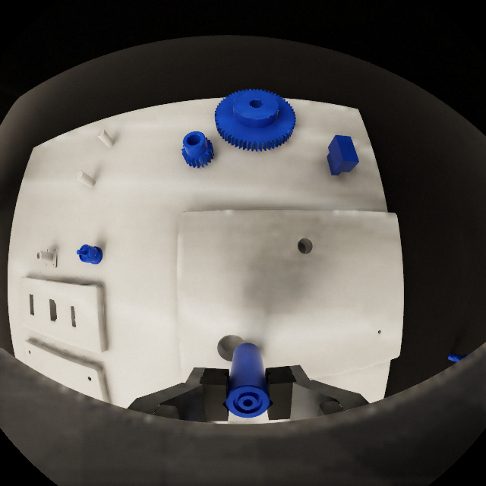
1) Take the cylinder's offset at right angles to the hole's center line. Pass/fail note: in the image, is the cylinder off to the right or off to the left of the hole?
Off to the right
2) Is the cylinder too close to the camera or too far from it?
Too far
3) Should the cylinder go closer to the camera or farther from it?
Closer
